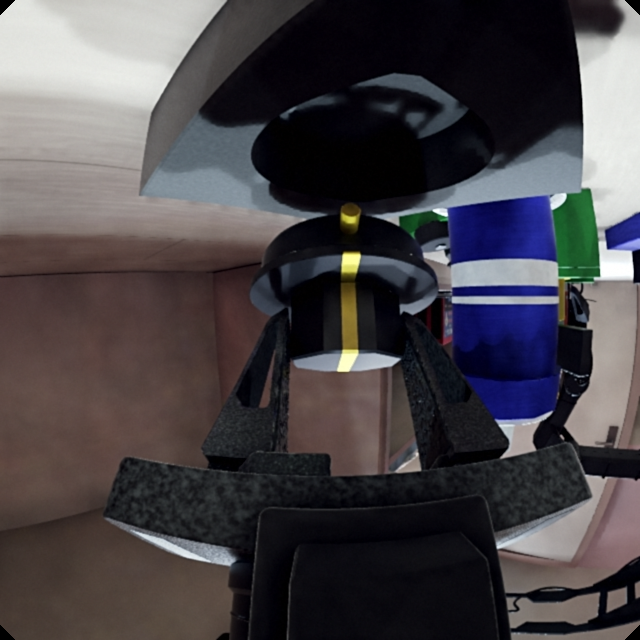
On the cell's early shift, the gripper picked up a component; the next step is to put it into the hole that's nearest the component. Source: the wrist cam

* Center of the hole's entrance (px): (374, 161)
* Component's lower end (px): (342, 259)
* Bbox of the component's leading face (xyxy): [265, 212, 418, 289]
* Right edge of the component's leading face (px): (418, 256)
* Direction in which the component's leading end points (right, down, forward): [0.00, -0.95, 0.30]
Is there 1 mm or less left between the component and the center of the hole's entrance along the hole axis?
No
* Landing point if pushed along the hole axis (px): (340, 197)
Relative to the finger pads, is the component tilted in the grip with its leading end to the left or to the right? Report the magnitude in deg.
0 deg
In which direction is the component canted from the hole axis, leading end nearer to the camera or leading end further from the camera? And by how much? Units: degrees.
22 deg further
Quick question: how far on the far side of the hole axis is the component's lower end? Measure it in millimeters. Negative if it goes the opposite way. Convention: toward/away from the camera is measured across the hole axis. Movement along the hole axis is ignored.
37.4
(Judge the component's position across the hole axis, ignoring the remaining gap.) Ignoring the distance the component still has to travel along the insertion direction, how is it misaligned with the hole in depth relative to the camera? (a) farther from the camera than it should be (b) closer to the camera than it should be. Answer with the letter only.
a
